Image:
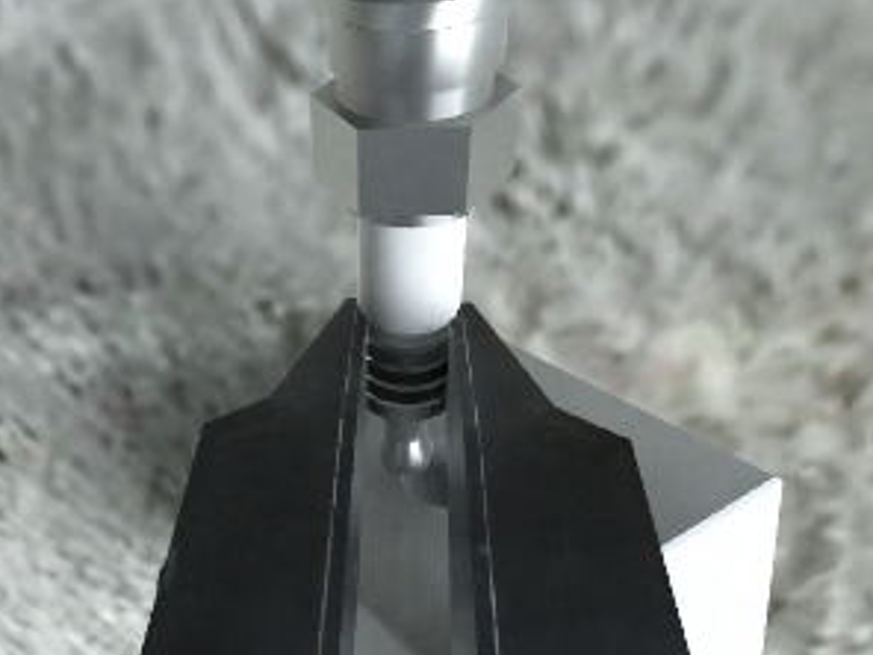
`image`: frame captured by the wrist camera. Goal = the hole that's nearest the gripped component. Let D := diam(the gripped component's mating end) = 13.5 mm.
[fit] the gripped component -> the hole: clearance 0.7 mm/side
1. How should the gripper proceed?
Tilt the gripped component's rear end 7° left and 5° farther from the camera, pivoting on its leading end. Shift the gripped component 0.0067 m right and 0.0030 m farther from the camera. Then push it straight in.
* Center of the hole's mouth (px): (464, 468)
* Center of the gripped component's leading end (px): (404, 459)
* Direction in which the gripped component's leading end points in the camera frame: [0.10, 0.77, 0.63]
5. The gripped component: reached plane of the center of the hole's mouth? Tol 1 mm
No
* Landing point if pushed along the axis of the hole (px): (408, 489)
